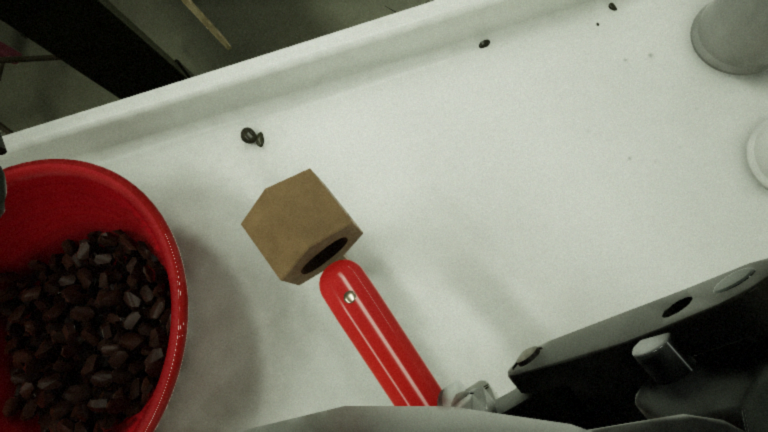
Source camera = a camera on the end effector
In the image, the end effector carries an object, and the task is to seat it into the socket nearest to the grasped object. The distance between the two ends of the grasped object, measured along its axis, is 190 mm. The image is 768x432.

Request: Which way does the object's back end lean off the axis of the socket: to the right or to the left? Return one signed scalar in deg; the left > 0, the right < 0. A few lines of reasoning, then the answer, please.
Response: Leading end at (331, 265)
50 mm back along its center line: (407, 382)
If it were straight, that would be at (416, 377)
The difference has a component of 9.2 px to the left
At about 3.04 px/mm, that's 9.2 / 3.04 = 3.0 mm
Its back end leans asin(3.0 / 50) = 3° that way, so its leading end points to the right
Final answer: +3
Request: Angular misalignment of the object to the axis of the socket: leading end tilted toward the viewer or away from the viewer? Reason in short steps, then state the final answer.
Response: If it were straight, the object would be seen about 75° from end-on
It's seen about 65° from end-on
Its back end leans 75 - 65 = 10° toward the viewer, so its leading end points away from the viewer
Final answer: away
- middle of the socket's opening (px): (324, 255)
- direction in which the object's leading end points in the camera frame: [-0.55, -0.71, 0.44]
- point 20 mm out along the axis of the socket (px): (356, 298)
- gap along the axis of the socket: 4.0 mm
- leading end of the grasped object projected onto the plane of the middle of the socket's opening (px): (325, 257)
